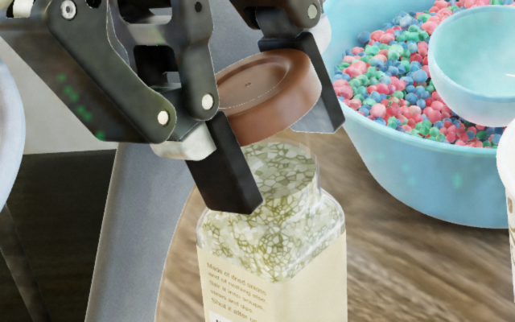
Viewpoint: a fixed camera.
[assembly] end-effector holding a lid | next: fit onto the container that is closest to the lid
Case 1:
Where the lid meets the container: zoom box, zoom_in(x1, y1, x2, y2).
zoom_in(160, 10, 420, 270)
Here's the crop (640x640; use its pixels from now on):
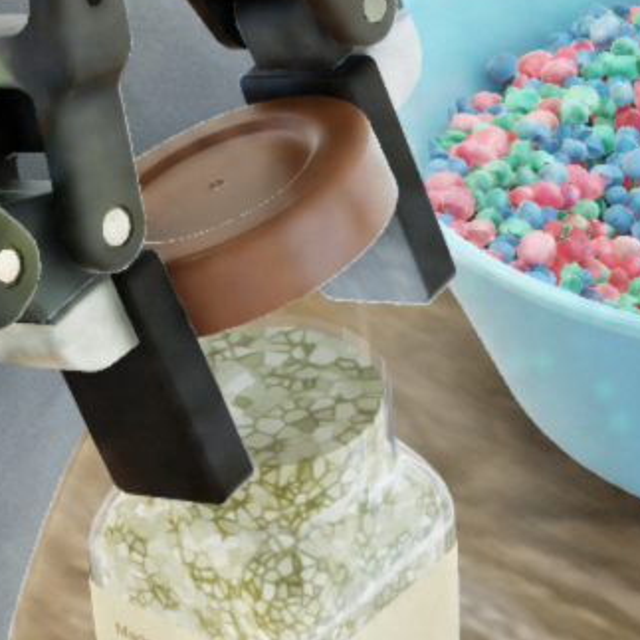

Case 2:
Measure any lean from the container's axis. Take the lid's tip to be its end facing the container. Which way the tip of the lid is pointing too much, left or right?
It points too much to the right.

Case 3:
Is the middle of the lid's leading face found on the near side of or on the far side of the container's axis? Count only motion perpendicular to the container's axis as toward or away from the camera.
near side

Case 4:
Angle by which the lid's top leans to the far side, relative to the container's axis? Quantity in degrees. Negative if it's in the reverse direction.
9

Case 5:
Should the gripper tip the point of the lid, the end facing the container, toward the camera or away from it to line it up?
Away from it

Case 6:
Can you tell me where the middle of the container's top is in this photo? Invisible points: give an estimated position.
(263, 387)

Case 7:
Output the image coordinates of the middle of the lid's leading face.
(247, 251)

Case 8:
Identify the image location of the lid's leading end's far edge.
(250, 182)

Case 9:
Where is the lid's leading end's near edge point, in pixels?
(244, 327)

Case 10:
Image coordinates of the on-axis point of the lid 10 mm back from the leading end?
(218, 189)

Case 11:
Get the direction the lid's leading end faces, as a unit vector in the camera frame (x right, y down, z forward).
[0.40, 0.81, 0.42]

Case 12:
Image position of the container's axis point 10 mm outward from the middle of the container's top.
(260, 330)

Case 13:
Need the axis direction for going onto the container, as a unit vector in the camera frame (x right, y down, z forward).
[0.06, 0.81, 0.58]

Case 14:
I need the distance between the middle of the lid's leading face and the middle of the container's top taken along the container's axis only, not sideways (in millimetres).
28.6 mm

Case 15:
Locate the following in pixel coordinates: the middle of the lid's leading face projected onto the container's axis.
(252, 219)

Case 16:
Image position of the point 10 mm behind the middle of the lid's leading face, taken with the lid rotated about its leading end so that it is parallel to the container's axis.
(243, 189)
